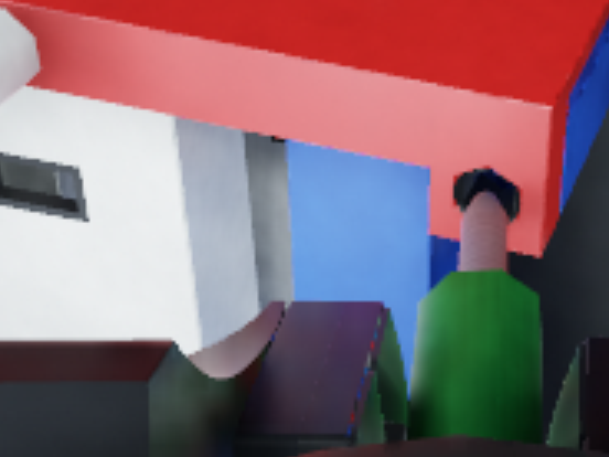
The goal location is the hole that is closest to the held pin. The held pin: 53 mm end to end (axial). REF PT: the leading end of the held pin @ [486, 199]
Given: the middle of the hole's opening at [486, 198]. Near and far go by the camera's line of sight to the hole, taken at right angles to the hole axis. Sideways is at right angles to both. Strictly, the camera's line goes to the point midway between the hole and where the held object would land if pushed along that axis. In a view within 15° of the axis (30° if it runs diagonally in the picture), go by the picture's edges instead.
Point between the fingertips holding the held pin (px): [480, 392]
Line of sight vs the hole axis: 38.0°
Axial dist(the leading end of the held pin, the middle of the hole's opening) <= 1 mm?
Yes
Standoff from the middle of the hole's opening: 0.3 mm
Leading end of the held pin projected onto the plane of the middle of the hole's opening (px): [486, 198]
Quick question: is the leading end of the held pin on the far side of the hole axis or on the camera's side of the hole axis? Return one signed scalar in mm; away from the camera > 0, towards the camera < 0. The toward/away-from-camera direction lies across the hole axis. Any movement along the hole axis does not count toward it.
-0.2
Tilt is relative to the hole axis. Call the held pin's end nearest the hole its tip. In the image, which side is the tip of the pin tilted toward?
Left
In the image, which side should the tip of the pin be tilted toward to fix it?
Right
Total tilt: 15.6°
